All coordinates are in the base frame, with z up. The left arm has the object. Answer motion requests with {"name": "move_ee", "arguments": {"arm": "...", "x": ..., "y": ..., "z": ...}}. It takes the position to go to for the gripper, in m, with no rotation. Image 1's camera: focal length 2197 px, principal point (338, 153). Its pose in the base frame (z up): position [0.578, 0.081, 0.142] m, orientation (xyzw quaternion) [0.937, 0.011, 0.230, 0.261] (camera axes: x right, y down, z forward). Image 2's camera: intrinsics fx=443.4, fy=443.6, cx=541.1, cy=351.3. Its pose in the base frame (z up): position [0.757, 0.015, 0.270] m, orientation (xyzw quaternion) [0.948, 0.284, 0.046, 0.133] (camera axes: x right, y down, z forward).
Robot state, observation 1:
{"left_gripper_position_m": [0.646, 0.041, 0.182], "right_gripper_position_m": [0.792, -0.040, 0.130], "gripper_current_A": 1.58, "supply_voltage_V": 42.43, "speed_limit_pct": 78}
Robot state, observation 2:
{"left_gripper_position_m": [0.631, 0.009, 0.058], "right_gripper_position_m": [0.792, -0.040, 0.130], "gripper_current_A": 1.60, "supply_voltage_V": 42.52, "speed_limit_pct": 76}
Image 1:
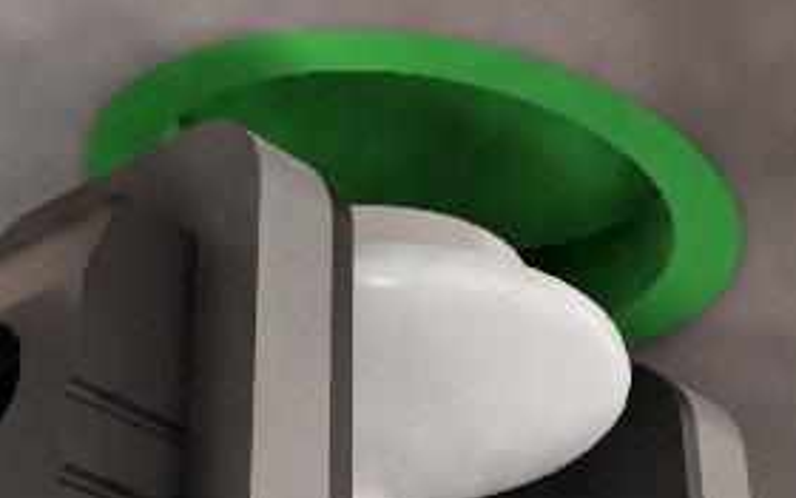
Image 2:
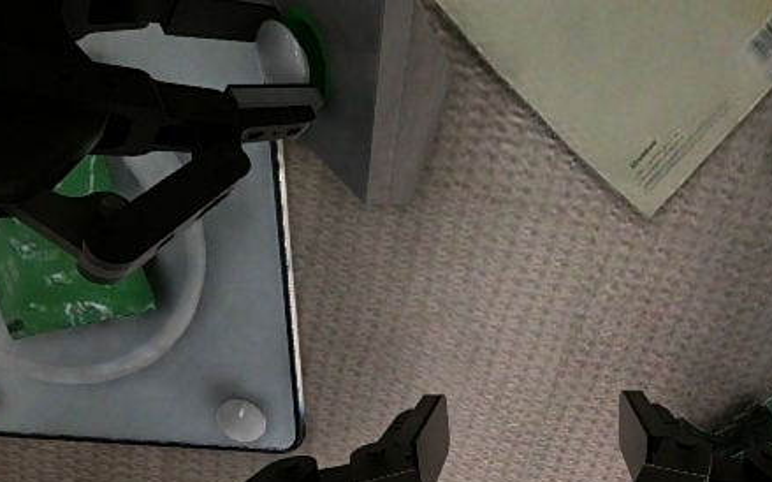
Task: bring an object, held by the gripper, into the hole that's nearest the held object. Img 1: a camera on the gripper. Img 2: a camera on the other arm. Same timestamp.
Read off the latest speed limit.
76%
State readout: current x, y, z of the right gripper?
[0.792, -0.040, 0.130]
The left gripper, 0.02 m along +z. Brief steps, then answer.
Now at [0.631, 0.009, 0.058]
Move by [0.000, 0.000, 0.020]
x: 0.631 + 0.000 = 0.631
y: 0.009 + 0.000 = 0.009
z: 0.058 + 0.020 = 0.078
=> {"name": "move_ee", "arguments": {"arm": "left", "x": 0.631, "y": 0.009, "z": 0.078}}
